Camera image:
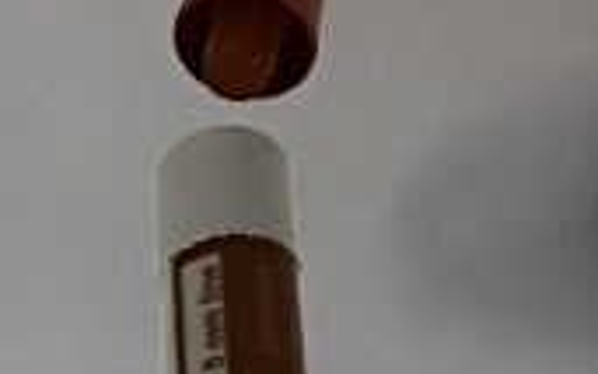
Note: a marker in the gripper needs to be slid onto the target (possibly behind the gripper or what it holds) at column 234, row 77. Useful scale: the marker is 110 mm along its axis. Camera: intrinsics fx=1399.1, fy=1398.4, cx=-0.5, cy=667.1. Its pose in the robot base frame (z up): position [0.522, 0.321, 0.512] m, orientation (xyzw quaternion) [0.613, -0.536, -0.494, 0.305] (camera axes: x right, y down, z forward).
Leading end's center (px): (220, 172)
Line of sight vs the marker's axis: 49°
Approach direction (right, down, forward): [0.28, -0.90, 0.33]
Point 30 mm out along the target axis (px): (177, 268)
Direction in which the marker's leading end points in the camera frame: [0.00, -0.93, 0.38]
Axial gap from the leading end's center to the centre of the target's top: 10 mm
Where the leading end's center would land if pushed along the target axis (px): (238, 109)
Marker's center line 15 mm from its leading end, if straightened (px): (193, 267)
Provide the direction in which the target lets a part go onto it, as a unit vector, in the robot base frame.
[0.00, 0.00, -1.00]
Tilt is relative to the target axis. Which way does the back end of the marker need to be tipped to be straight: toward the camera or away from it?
The back end needs to be tipped away from the camera.
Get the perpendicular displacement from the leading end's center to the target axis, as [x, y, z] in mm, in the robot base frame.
[5.3, 1.1, 0.0]
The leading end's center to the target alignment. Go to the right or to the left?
Left
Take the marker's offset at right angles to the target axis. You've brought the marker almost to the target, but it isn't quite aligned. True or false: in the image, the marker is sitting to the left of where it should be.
False
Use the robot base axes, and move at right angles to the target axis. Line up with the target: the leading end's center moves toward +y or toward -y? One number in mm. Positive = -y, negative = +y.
-1
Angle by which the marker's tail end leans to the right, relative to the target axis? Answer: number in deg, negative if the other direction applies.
16
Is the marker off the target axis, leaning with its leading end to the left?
Yes
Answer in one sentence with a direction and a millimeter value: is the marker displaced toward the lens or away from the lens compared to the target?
It is displaced 5 mm away from the lens.
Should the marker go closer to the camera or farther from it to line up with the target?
Closer
